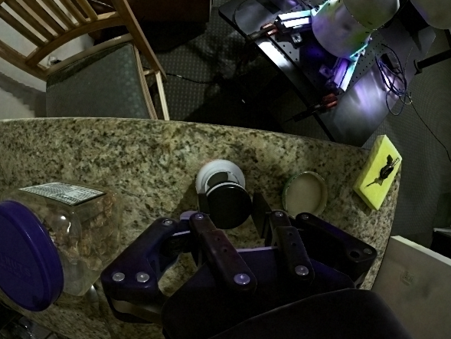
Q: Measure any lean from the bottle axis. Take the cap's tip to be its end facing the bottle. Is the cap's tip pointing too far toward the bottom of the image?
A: No
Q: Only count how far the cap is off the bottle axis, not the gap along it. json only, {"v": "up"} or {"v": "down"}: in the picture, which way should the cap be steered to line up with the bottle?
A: {"v": "up"}
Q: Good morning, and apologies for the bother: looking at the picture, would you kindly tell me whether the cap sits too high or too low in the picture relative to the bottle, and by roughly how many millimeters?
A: Too low, by 11 mm
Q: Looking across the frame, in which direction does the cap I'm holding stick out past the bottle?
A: To the right.
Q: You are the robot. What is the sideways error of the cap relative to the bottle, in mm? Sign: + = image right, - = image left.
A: +2 mm
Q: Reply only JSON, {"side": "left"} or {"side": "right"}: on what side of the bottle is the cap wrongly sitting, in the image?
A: {"side": "right"}
